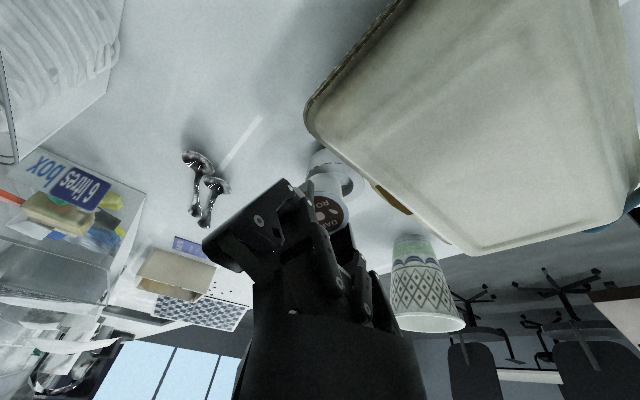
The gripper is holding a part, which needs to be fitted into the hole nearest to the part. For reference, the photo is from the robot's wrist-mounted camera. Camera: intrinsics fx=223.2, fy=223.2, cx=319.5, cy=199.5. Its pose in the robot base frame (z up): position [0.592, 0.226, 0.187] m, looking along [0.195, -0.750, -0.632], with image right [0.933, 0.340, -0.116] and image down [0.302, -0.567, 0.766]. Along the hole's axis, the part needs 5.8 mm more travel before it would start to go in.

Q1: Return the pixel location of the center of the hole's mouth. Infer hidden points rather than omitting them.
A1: (334, 185)
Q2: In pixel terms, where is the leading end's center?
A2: (323, 188)
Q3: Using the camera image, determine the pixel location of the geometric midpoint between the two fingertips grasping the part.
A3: (322, 207)
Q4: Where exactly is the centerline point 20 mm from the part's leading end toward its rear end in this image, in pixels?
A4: (321, 199)
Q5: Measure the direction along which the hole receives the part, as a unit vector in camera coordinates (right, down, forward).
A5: [0.12, -0.77, 0.63]
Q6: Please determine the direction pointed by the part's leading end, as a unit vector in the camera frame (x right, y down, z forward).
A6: [0.09, -0.58, 0.81]
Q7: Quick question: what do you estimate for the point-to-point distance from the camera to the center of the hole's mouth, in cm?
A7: 23.6 cm
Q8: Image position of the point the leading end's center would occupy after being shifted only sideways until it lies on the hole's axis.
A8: (334, 189)
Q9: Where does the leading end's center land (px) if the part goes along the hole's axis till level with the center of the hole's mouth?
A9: (324, 184)
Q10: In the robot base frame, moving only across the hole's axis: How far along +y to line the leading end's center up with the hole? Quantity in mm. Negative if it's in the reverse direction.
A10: 3
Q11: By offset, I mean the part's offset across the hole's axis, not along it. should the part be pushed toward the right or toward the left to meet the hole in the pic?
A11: toward the right
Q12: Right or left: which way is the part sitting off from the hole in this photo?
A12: left
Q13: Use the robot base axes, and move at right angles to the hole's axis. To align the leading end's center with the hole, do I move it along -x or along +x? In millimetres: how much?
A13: 11 mm +x
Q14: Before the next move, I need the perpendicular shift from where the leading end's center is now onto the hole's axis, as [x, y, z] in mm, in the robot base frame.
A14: [10.6, 3.3, 0.0]
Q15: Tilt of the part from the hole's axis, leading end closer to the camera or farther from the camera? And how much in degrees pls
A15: 15° farther
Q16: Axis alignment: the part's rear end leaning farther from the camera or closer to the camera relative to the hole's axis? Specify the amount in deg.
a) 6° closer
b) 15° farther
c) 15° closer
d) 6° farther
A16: c
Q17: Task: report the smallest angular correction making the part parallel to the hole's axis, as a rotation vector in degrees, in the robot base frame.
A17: [14, 4, 0]
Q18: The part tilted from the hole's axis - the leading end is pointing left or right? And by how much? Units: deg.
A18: 1° left
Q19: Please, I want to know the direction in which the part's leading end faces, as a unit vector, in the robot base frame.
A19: [0.06, -0.25, -0.97]
